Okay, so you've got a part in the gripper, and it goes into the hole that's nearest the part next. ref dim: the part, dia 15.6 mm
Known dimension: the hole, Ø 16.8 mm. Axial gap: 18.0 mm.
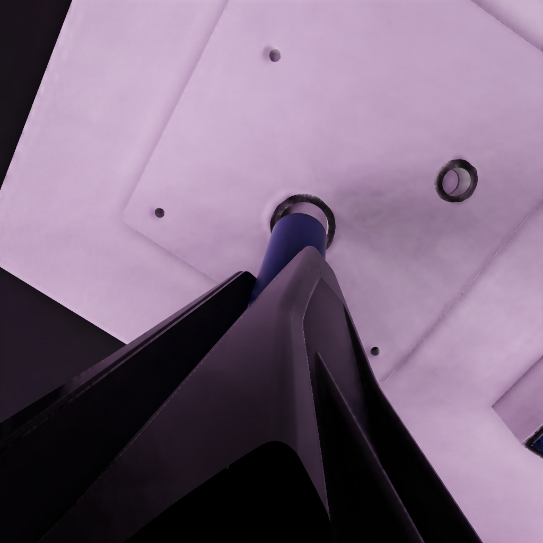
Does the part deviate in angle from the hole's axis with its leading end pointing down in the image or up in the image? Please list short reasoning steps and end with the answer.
Leading end at (299, 237)
10 mm back along its center line: (295, 256)
If it were straight, that would be at (298, 243)
The difference has a component of 13.5 px down in the image
At about 3.81 px/mm, that's 13.5 / 3.81 = 3.5 mm
Its tail end leans asin(3.5 / 10) = 20° that way, so its leading end points up in the image
Final answer: up
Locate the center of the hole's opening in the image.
(302, 227)
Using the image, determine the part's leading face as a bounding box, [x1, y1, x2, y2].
[272, 212, 326, 260]
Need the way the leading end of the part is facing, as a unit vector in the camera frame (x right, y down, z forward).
[0.16, -0.58, 0.80]
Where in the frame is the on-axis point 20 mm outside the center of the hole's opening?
(302, 237)
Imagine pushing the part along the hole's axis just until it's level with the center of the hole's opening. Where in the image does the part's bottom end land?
(300, 228)
